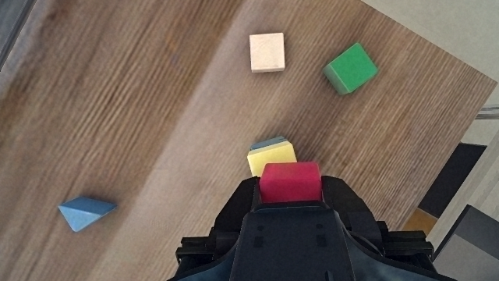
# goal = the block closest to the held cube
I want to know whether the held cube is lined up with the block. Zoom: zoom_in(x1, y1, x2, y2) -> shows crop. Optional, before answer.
zoom_in(180, 41, 420, 281)
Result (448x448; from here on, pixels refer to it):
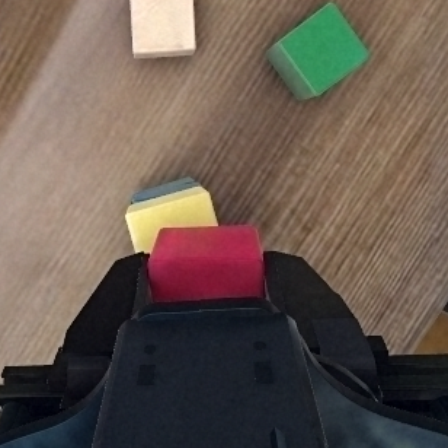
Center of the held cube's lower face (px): [210, 269]
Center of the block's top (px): [190, 286]
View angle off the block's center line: 15°
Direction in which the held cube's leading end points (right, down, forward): [0.15, -0.24, 0.96]
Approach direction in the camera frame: [0.04, -0.07, 1.00]
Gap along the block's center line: 1.1 cm
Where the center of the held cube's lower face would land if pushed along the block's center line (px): [206, 262]
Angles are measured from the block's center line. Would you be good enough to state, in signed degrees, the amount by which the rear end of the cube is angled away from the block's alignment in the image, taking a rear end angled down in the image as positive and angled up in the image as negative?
+10°
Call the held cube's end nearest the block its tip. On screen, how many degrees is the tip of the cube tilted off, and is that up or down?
10°, up
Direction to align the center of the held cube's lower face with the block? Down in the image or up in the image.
Down
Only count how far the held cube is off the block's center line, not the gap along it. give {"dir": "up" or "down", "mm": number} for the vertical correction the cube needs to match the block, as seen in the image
{"dir": "down", "mm": 8}
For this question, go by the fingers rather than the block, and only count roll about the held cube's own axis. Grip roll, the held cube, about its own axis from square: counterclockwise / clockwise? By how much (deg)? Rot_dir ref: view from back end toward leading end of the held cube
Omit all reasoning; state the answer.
2° clockwise
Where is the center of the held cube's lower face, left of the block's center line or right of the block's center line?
Right
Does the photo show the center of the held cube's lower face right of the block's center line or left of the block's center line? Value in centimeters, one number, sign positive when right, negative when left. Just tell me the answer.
0.5
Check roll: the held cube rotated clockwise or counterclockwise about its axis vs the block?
Clockwise
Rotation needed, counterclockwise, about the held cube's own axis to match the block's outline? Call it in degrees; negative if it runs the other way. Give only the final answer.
12
